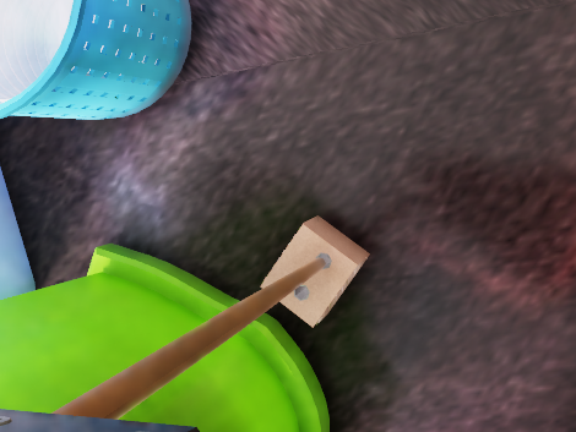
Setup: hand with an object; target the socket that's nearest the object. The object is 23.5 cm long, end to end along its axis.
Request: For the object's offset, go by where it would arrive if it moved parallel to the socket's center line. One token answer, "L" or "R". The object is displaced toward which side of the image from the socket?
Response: L
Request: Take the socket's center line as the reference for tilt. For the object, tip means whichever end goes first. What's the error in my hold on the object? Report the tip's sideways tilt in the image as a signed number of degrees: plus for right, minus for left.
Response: -2°
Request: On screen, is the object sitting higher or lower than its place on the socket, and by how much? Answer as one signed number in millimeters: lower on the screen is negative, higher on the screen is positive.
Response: -0.8 mm
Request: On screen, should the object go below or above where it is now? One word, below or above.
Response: above
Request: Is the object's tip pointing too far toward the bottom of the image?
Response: Yes
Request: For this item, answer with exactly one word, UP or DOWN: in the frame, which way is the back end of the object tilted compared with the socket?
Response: UP
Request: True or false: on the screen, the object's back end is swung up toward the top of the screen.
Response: True
